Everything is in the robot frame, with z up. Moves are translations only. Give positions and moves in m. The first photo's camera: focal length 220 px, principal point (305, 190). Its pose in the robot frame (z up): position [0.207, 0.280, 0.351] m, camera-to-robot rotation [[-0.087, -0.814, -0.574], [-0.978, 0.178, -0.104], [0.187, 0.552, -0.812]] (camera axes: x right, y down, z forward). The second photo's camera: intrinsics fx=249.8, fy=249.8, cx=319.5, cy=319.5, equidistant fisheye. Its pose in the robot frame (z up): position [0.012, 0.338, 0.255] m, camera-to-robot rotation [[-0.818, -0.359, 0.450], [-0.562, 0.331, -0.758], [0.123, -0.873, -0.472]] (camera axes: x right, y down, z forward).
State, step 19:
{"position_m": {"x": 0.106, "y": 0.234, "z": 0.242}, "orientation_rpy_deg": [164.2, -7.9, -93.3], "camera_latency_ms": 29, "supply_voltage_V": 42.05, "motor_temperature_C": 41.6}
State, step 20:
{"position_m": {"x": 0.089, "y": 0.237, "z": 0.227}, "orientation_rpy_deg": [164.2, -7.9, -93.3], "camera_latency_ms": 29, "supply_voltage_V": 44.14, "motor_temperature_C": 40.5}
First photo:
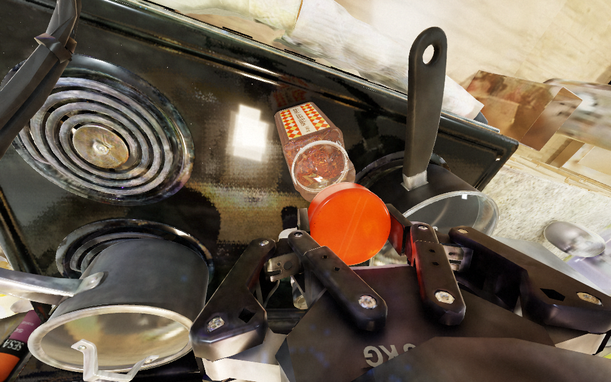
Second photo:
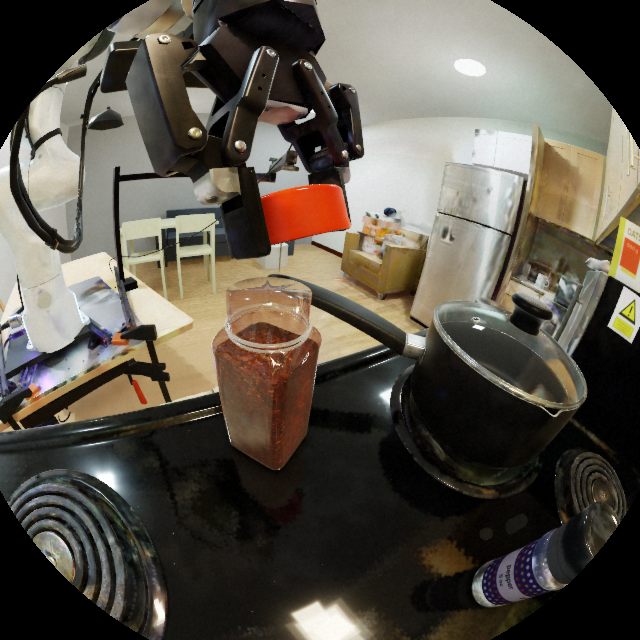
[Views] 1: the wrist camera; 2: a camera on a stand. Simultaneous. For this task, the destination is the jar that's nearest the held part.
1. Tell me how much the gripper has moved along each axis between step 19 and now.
{"x": -0.017, "y": 0.003, "z": -0.015}

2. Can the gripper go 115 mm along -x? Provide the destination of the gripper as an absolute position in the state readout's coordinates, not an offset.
{"x": -0.026, "y": 0.237, "z": 0.227}

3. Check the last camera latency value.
29 ms

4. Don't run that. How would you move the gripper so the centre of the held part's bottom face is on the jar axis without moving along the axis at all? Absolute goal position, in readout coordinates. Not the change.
{"x": 0.104, "y": 0.241, "z": 0.227}
